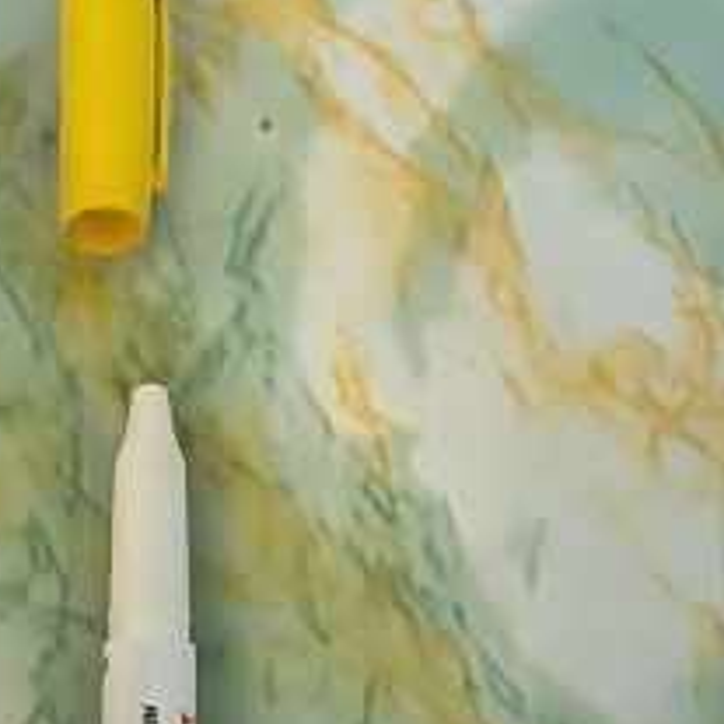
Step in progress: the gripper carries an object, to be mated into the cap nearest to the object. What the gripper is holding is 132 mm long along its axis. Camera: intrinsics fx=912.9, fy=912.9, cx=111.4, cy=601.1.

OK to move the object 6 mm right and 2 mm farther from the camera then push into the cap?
Not yet. That move goes the wrong way. Move the object 6 mm left and 2 mm farther from the camera. Then slide it straight in.
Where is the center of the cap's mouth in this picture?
(105, 232)
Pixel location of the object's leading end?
(150, 372)
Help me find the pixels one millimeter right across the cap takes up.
8.0
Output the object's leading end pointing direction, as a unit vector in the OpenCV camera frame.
[0.01, -0.98, 0.21]
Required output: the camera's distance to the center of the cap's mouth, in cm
12.3 cm
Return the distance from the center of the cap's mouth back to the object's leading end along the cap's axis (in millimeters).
20
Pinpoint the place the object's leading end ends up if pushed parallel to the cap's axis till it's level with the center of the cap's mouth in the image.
(150, 223)
